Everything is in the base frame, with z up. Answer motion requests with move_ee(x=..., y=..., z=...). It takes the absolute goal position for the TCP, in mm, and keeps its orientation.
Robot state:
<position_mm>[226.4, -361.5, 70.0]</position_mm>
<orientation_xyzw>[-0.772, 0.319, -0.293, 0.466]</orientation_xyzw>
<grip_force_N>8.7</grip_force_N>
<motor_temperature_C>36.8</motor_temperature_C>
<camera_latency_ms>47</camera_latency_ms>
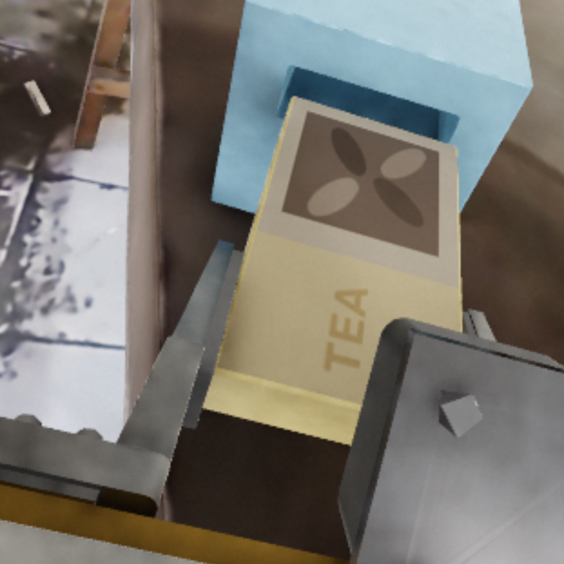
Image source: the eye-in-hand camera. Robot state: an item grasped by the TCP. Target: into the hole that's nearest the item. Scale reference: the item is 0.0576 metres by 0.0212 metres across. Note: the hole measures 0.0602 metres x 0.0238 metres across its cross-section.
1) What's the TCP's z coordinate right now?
70.0 mm
